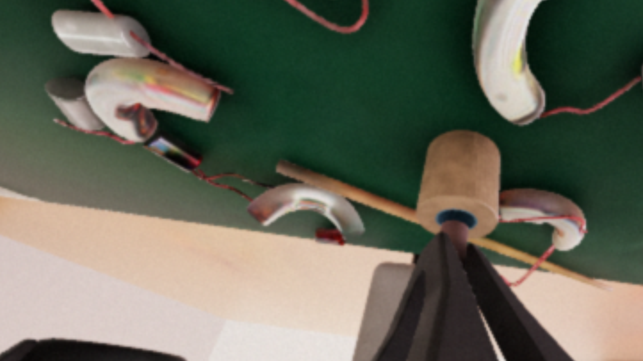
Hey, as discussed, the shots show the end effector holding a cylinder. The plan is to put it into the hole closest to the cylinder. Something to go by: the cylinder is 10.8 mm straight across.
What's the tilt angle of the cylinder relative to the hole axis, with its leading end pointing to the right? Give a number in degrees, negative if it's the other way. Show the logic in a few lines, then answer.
Leading end at (454, 227)
10 mm back along its center line: (451, 249)
If it were straight, that would be at (452, 250)
The difference has a component of 0.8 px to the left
At about 2.74 px/mm, that's 0.8 / 2.74 = 0.3 mm
Its rear end leans asin(0.3 / 10) = 2° that way, so its leading end points to the right
Answer: 2

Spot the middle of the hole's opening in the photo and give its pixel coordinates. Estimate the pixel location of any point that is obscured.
(456, 220)

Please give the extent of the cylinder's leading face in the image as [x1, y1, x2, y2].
[440, 218, 468, 235]

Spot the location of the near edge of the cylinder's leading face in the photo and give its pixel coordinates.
(455, 219)

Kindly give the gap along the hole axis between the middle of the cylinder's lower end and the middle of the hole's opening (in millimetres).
2.7

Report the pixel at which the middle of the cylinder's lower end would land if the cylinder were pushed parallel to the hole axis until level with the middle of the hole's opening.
(455, 221)
